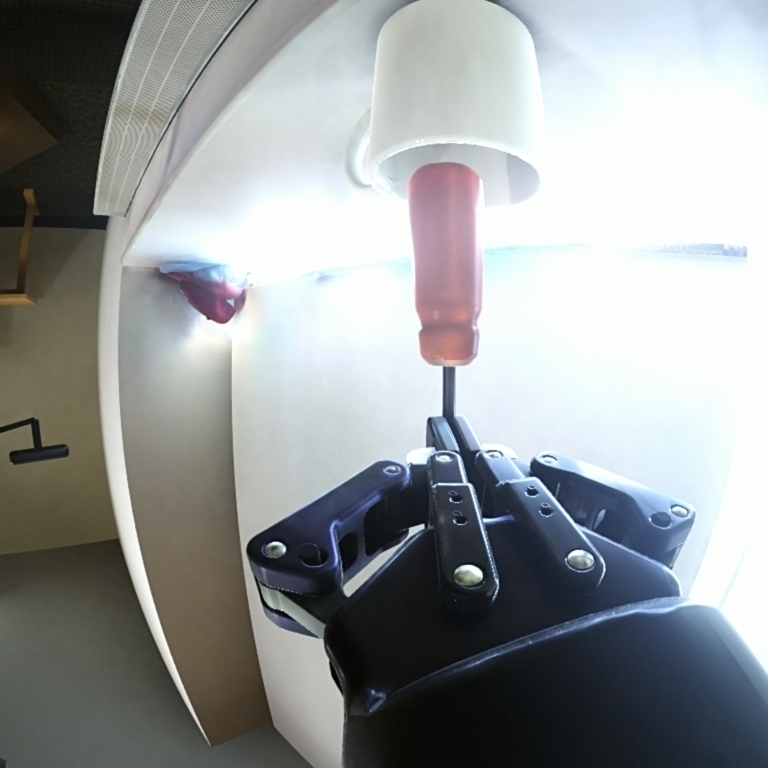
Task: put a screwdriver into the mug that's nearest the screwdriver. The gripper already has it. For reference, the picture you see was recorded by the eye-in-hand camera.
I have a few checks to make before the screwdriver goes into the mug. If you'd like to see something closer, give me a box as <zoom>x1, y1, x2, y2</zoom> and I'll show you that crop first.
<zoom>200, 50, 650, 500</zoom>
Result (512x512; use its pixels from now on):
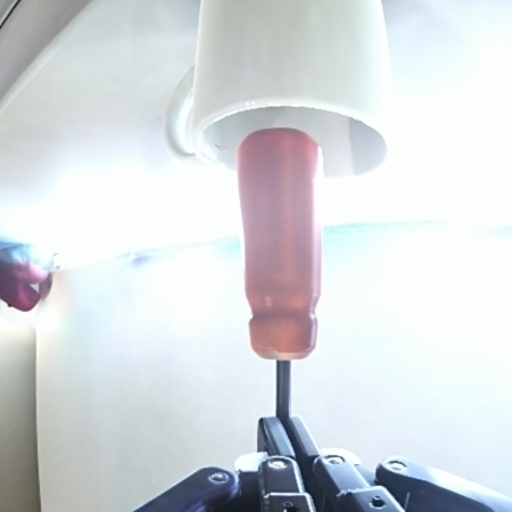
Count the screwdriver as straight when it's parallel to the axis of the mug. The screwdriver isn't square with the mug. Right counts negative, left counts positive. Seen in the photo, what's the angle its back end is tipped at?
-4°
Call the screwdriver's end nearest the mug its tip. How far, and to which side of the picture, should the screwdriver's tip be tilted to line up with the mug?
4° to the right
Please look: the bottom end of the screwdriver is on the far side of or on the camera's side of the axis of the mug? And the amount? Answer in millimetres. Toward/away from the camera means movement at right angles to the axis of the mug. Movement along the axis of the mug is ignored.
camera's side, 20.1 mm
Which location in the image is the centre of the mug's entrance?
(293, 151)
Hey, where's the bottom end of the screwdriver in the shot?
(277, 141)
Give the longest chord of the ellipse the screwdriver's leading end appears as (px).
77 px
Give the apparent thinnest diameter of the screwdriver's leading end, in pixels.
30 px
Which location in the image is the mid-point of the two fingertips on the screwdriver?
(281, 438)
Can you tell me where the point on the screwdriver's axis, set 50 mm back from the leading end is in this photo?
(282, 262)
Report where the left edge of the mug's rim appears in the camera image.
(199, 150)
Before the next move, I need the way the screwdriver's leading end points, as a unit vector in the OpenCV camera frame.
[-0.02, -0.99, -0.12]
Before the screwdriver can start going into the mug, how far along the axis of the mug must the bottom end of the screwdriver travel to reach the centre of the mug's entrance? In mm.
4.8 mm
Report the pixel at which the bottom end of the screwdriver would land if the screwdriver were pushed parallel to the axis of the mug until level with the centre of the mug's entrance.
(277, 131)
